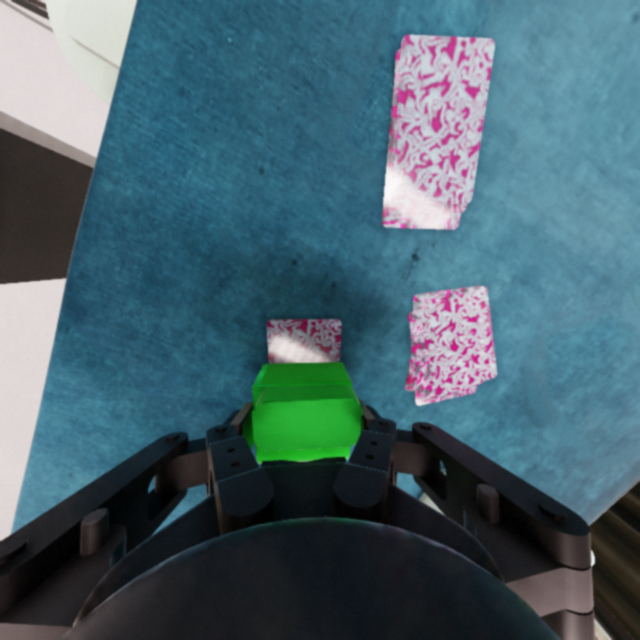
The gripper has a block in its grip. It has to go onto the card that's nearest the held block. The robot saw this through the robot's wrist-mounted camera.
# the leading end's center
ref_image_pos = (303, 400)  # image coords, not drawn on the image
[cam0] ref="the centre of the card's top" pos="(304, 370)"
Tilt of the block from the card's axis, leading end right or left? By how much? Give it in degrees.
Right, 1.0 degrees
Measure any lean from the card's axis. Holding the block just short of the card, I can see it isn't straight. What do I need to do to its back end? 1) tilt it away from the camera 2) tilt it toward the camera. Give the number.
1
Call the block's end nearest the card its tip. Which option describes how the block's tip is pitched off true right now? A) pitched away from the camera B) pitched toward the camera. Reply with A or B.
A
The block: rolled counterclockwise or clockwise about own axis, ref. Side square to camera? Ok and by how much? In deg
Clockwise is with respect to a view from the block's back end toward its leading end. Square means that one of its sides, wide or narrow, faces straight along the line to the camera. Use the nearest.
Counterclockwise, 1.5 degrees
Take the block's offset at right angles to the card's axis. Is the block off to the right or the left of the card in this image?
The left
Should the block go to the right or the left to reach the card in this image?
The right
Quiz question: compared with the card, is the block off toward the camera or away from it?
Away from it
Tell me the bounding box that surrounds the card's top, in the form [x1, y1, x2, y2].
[266, 318, 342, 417]
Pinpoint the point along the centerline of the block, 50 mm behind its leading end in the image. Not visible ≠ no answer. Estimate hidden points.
(303, 447)
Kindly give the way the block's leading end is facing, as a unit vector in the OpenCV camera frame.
[-0.07, -0.17, 0.98]
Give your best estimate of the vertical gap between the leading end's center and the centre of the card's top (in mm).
10.0 mm
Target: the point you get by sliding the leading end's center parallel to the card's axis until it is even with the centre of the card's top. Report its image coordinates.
(303, 392)
